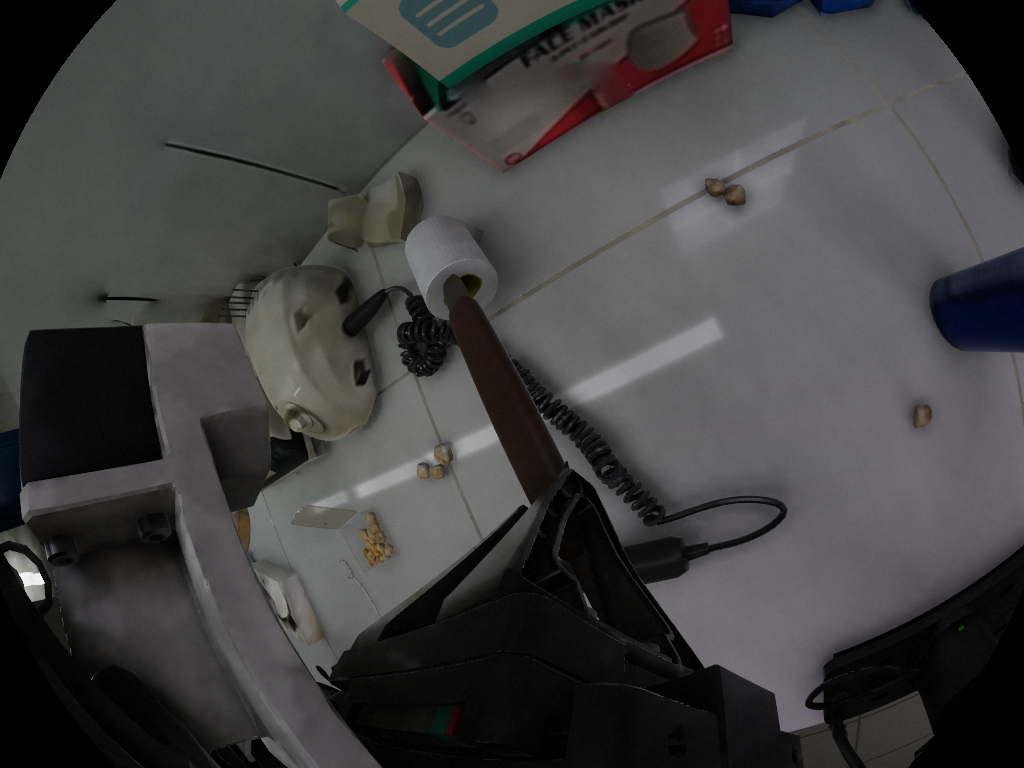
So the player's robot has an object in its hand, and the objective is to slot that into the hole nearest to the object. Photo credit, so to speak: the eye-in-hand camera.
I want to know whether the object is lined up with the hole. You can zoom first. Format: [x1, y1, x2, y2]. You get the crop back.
[350, 220, 510, 380]
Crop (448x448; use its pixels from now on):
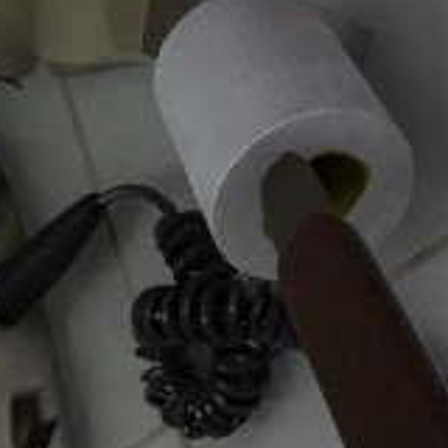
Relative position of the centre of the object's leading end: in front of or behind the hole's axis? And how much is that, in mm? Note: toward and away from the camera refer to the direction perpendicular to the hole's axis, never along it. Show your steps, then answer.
Leading end at (274, 166), hole at (315, 200)
Gap along the axis ≈ 1.1 mm
Pushed straight in, it lands at (272, 162)
Its miss has a component of 53.7 px toward the viewer
Scale that way ≈ 3.74 px/mm
Offset = 53.7 / 3.74 = 14.4 mm
=> 14.4 mm in front
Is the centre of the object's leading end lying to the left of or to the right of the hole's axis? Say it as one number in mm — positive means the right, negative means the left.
-4.0
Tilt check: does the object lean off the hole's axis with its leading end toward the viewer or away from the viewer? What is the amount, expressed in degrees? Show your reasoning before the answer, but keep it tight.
If it were straight, the object would be seen about 40° from end-on
It's seen about 40° from end-on
Its back end leans 40 - 40 = 0°
=> 0 degrees
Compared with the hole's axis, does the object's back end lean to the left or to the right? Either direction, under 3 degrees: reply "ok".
ok
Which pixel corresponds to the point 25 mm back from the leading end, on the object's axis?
(313, 247)
